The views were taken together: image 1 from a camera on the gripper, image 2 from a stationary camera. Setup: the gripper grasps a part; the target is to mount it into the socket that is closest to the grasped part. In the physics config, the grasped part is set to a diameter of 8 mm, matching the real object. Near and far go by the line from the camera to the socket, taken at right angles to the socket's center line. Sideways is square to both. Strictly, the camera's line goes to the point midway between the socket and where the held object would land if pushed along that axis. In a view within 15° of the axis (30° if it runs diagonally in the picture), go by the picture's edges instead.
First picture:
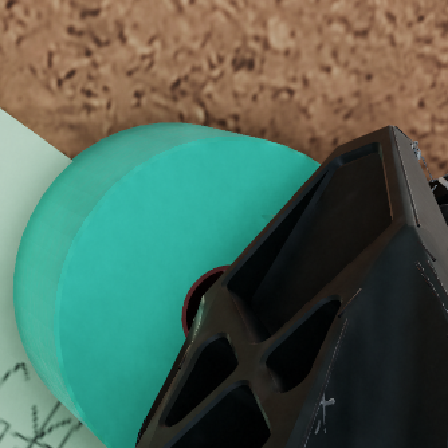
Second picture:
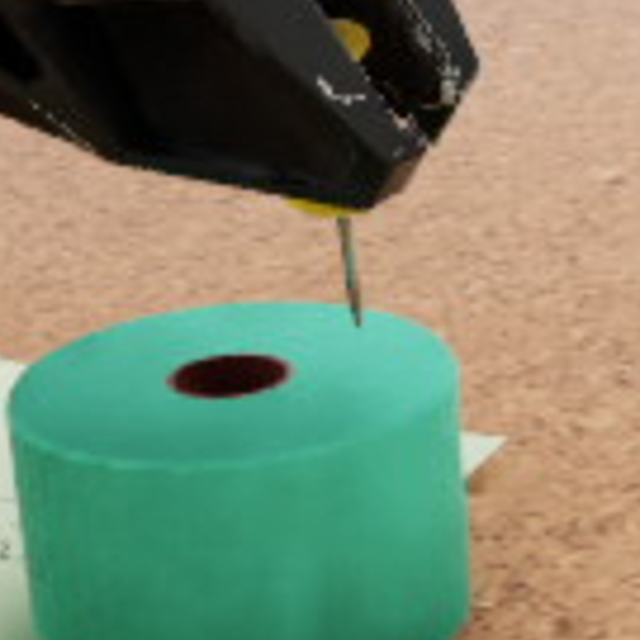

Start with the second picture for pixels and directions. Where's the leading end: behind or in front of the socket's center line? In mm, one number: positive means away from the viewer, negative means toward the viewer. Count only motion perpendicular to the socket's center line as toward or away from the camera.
-1.7
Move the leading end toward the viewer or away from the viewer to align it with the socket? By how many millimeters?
Away, 1.7 mm
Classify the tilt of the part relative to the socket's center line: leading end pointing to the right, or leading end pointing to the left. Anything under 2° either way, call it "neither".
Right
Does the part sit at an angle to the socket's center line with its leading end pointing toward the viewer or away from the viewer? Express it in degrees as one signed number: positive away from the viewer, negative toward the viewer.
10
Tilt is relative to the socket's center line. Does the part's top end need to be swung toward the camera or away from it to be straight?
The top end needs to be swung away from the camera.
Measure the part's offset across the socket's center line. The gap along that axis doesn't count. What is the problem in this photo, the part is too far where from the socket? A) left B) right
B
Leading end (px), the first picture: (260, 215)
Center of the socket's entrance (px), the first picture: (229, 314)
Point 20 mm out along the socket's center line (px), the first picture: (310, 358)
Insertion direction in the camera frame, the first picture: [-0.33, -0.09, 0.94]
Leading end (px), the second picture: (358, 328)
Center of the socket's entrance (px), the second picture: (229, 375)
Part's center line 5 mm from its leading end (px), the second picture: (350, 269)
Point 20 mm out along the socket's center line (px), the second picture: (204, 117)
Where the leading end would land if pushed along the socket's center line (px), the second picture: (362, 371)
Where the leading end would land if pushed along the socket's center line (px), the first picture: (248, 210)
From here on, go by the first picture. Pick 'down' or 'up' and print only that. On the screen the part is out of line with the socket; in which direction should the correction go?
down
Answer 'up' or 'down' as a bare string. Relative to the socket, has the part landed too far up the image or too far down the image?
up
